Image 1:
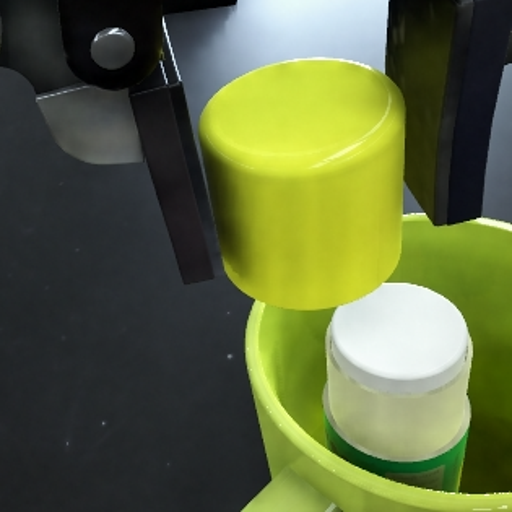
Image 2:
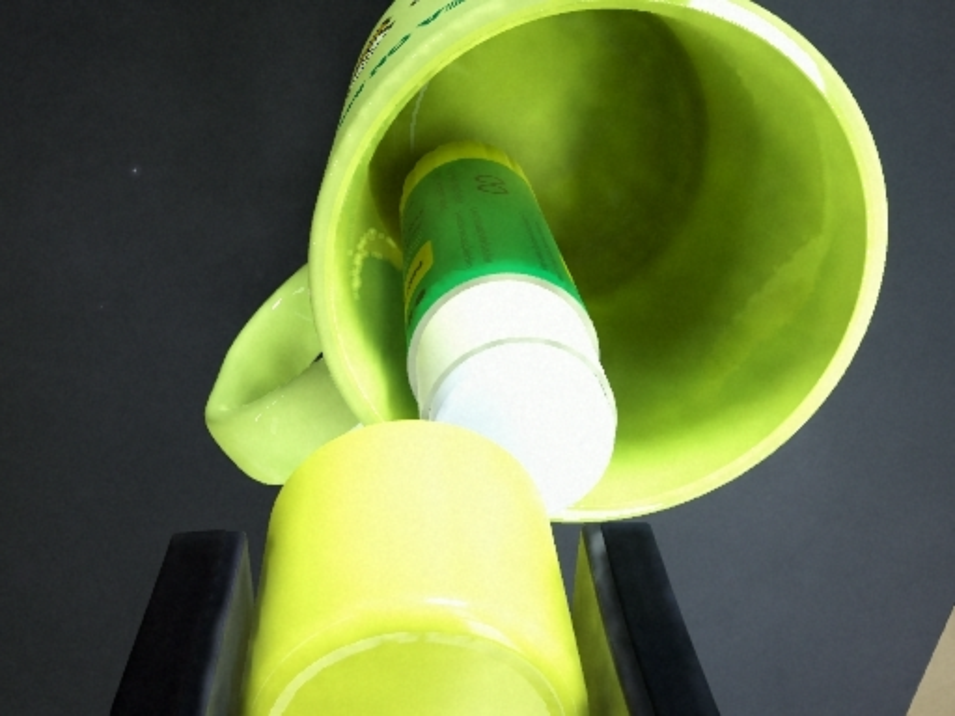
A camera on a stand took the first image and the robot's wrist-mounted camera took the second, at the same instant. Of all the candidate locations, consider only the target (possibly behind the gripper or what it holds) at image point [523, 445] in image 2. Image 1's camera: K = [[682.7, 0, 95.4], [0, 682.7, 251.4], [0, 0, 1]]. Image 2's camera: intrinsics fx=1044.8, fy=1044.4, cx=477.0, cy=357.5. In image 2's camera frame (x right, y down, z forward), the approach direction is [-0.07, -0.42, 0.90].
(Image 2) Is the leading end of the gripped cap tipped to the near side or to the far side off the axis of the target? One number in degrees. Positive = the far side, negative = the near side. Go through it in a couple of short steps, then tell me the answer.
If it were straight, the gripped cap would be seen about 35° from end-on
It's seen about 36° from end-on
Its tail end leans 36 - 35 = 1° to the far side, so its leading end points to the near side
=> -1
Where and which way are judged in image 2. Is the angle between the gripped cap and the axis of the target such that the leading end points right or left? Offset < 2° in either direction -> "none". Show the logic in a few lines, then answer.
Leading end at (410, 541)
20 mm back along its center line: (413, 670)
If it were straight, that would be at (413, 667)
The difference has a component of 0.9 px left
At about 10.87 px/mm, that's 0.9 / 10.87 = 0.1 mm
Its tail end leans asin(0.1 / 20) = 0° that way
=> none
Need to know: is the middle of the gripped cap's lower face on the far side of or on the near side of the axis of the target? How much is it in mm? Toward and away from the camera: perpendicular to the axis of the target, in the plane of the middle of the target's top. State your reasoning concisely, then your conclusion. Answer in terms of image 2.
Image 2: leading end at (410, 541), target at (523, 445)
Image 1: leading end at (307, 246), target at (396, 325)
Let g be the gap along the axis, d the offset away from image 2's camera, and s the offset to the right in image 2
s ≈ -14.9 mm
In image 2 it looks 7.5 mm out along the axis: 0.51 g + 0.86 d + 0.09 s = 7.5
In image 1 it looks 13.1 mm out along the axis: 0.65 g - 0.67 d + 0.36 s = 13.1
Solving: g = 24.2 mm, d = -4.1 mm
=> Near side, 4.1 mm
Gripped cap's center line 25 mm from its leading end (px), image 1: (298, 130)
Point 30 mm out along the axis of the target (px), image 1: (401, 209)
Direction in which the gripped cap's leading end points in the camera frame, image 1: [0.26, 0.71, 0.65]
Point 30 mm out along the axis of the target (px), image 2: (555, 585)
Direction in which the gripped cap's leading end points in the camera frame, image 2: [-0.07, -0.44, 0.90]
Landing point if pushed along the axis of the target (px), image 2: (407, 433)
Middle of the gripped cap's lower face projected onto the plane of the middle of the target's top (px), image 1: (314, 333)
